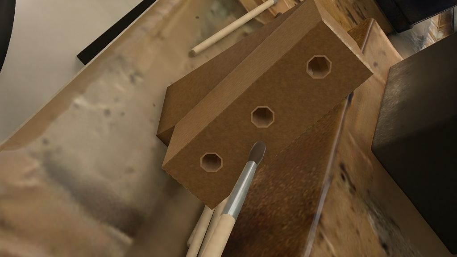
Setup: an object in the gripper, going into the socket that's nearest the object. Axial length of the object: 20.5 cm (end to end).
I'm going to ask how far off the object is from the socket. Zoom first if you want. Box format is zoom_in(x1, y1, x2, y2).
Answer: zoom_in(210, 80, 310, 180)
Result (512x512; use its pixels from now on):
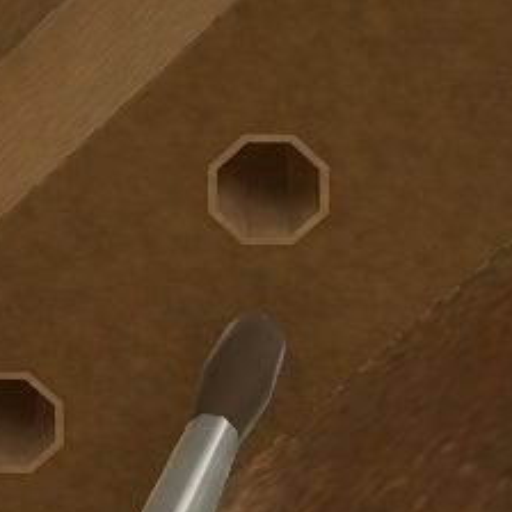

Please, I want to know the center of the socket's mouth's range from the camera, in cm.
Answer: 26.5 cm

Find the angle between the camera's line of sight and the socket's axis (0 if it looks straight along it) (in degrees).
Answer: 24

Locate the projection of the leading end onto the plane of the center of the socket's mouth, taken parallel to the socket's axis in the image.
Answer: (265, 191)

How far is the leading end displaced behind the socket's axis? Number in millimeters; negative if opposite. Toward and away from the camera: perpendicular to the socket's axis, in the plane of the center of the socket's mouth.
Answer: 0

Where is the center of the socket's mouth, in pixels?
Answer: (268, 190)

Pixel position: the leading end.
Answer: (266, 315)

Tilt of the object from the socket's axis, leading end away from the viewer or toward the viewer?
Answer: Toward

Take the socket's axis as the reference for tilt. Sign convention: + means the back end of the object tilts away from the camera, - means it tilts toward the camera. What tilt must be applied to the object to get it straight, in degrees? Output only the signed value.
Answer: -8

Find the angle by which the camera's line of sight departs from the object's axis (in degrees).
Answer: 37

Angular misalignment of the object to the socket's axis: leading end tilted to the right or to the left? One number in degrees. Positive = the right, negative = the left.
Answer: 15

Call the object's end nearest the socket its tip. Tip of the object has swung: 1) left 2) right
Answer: 2

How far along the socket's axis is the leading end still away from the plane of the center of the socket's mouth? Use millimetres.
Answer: 27 mm
